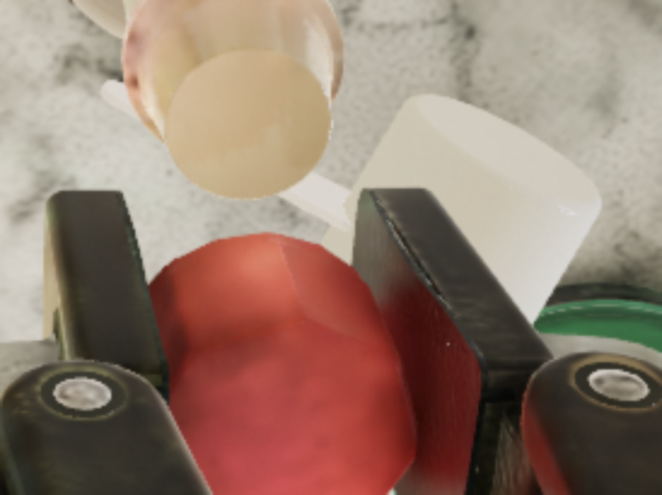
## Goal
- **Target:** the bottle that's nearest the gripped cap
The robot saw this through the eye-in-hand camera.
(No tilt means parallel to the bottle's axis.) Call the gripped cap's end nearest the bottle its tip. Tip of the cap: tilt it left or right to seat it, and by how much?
Right by 4°
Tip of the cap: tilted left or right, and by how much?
Left by 4°
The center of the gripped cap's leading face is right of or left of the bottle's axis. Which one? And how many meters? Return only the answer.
left, 0.004 m
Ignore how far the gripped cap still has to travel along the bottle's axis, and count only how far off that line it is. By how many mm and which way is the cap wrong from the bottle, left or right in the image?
4 mm left
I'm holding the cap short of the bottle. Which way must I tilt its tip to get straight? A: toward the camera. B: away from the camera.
B
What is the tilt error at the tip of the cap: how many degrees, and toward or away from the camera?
5° toward the camera
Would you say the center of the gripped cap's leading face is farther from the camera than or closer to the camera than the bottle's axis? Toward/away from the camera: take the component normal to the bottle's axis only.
farther
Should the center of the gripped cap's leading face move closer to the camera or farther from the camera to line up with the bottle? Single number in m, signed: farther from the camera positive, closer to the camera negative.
-0.006
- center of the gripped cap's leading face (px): (248, 348)
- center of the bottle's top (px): (248, 126)
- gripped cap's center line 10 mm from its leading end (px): (268, 413)
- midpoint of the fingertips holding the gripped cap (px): (228, 281)
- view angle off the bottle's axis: 24°
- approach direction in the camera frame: [0.05, -0.39, 0.92]
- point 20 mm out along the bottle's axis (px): (266, 206)
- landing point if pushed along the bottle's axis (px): (220, 185)
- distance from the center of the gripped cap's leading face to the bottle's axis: 0.008 m
